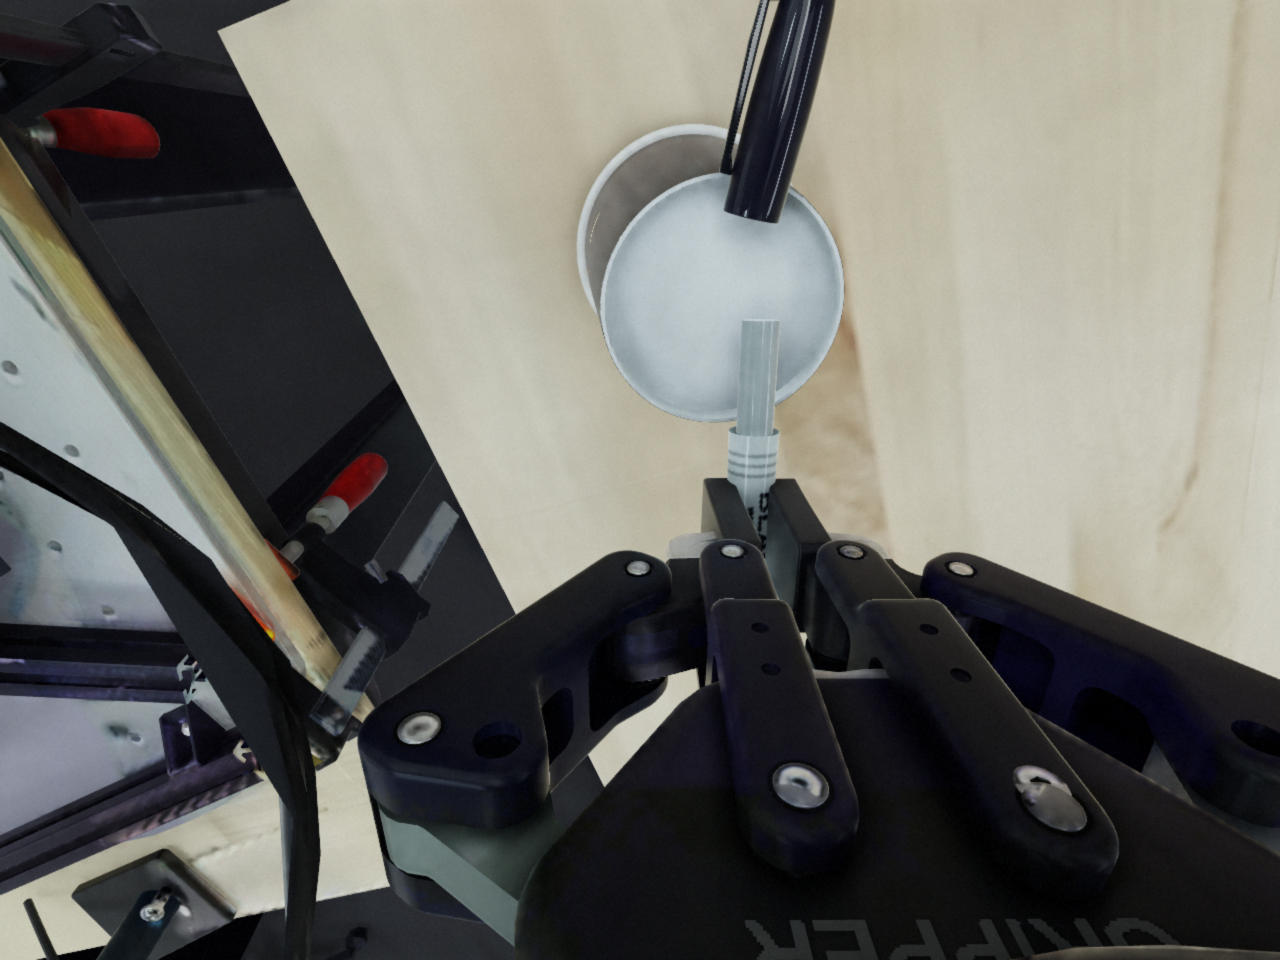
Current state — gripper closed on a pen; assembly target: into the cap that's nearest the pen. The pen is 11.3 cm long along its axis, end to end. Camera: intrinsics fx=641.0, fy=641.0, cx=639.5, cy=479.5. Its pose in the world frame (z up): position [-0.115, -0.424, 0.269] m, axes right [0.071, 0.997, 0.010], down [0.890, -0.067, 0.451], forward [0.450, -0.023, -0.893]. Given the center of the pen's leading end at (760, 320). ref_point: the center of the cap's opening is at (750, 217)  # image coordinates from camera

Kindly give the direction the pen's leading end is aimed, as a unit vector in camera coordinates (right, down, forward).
[0.00, -0.95, -0.30]
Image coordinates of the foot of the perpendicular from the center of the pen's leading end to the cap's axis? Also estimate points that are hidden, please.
(725, 309)
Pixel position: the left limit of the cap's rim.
(727, 212)
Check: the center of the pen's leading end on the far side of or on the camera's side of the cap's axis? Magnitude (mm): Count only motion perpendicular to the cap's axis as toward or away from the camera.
Can't tell exactly from this view: somewhere between 9.0 mm to the camera's side and 6.0 mm to the far side. A closer look or another angle would help.
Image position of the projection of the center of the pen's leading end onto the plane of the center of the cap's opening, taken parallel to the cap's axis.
(788, 227)
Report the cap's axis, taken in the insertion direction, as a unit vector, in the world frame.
[-0.96, 0.27, 0.01]
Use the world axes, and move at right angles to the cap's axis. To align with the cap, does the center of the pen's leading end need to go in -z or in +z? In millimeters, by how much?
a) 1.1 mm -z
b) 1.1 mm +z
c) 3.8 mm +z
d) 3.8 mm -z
d
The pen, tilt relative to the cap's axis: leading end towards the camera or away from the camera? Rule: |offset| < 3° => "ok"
away
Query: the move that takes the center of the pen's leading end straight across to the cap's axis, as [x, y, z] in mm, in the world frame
[-2.2, -7.6, -3.8]
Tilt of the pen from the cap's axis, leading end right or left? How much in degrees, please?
left, 13°
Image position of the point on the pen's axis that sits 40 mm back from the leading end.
(751, 483)
